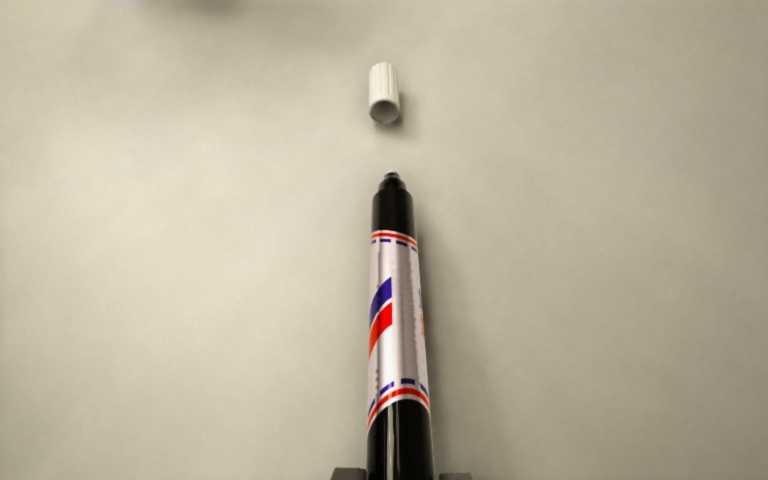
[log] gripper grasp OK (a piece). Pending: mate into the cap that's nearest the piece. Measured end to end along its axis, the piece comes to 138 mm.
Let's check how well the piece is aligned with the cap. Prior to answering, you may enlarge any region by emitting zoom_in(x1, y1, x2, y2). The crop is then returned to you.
zoom_in(280, 70, 500, 290)
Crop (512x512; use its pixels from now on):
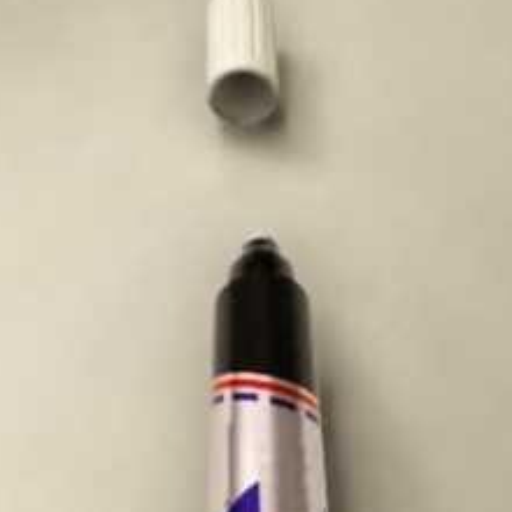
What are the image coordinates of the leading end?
[260, 234]
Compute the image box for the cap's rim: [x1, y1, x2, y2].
[212, 72, 273, 121]
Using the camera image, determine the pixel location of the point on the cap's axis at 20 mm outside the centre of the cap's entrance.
[244, 169]
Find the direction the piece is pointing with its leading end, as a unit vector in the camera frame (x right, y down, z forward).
[-0.01, -0.65, 0.76]
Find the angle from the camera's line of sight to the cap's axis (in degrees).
39 degrees
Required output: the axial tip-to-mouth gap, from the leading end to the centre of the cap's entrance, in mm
38.2 mm
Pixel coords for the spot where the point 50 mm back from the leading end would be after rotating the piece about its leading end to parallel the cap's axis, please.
[268, 482]
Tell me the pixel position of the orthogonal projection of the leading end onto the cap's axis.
[246, 243]
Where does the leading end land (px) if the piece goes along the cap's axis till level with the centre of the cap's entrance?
[255, 88]
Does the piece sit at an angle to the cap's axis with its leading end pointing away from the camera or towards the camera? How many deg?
Away, 11 degrees
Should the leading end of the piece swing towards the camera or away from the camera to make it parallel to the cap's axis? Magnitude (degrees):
Towards, 11 degrees
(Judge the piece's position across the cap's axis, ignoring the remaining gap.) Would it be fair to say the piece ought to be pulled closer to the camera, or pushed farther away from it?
pushed
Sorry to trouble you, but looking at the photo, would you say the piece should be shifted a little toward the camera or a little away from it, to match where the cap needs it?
away
